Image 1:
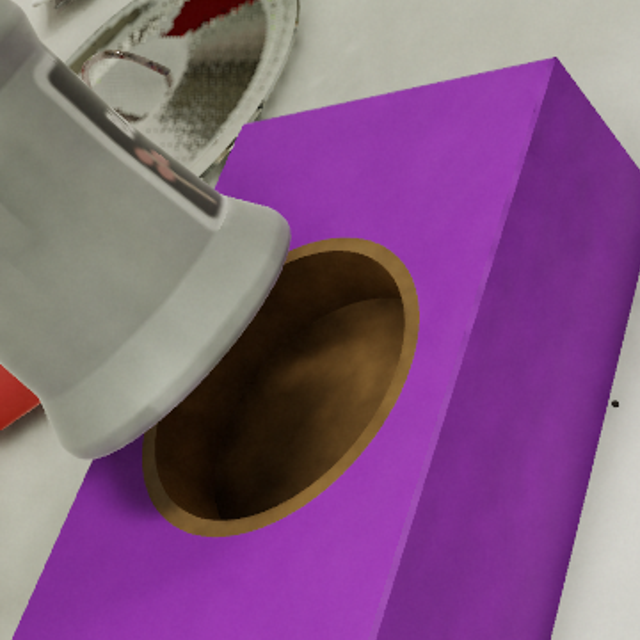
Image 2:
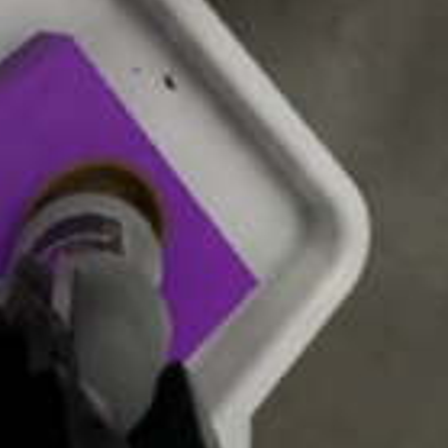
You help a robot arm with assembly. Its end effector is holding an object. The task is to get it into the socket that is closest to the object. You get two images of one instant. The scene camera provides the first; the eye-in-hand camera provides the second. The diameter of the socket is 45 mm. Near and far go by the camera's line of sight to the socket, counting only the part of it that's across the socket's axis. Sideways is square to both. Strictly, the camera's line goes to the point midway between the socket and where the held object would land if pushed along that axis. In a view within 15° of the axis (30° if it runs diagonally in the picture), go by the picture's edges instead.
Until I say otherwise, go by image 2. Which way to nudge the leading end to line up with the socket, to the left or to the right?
right

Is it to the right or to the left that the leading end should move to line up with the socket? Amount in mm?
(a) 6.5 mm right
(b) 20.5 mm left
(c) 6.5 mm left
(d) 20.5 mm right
a

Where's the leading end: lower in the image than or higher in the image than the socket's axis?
lower

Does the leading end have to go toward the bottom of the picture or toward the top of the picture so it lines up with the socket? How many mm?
up, 4.5 mm

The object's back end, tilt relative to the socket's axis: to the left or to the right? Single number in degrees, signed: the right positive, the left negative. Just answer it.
-18

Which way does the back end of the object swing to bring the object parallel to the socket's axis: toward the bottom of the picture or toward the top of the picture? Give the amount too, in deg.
up, 1 degree

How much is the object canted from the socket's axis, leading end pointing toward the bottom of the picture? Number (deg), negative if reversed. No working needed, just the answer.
-1
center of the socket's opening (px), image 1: (275, 378)
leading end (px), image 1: (184, 337)
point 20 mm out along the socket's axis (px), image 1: (182, 304)
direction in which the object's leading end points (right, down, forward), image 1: [0.64, 0.64, 0.43]
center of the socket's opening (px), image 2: (95, 236)
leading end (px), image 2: (87, 264)
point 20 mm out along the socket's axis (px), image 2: (118, 255)
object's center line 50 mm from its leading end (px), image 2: (89, 341)
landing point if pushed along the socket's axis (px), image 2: (75, 253)
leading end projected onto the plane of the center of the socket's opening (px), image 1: (238, 378)

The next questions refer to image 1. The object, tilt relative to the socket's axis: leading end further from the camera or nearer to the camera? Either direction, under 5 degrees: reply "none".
nearer

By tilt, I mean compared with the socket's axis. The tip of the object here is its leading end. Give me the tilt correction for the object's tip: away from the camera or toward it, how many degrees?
Away from the camera, 18°
